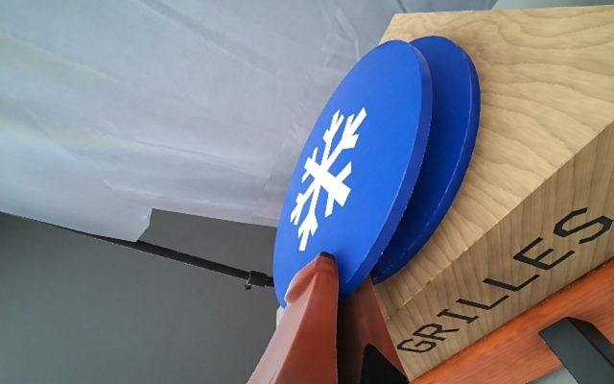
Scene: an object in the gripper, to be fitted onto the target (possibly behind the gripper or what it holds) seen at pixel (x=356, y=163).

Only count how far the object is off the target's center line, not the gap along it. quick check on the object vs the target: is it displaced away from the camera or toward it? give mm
toward the camera, 7.1 mm
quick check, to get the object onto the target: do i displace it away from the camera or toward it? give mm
away from the camera, 7.1 mm
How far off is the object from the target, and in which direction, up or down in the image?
14.5 mm down
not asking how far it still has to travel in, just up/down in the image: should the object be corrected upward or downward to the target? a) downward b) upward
b
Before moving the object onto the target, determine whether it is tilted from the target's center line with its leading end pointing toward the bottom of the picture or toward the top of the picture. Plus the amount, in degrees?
down, 1 deg
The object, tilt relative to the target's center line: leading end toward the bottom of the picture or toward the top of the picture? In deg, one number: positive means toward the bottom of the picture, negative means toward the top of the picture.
1
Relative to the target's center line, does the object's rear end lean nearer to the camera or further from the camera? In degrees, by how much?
further, 1 deg
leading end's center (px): (328, 178)
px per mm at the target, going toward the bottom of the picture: 1.6
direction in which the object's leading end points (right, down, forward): [0.90, 0.33, 0.28]
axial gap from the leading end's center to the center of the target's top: 16.4 mm
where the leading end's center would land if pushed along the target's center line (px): (352, 186)
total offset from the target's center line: 16.1 mm
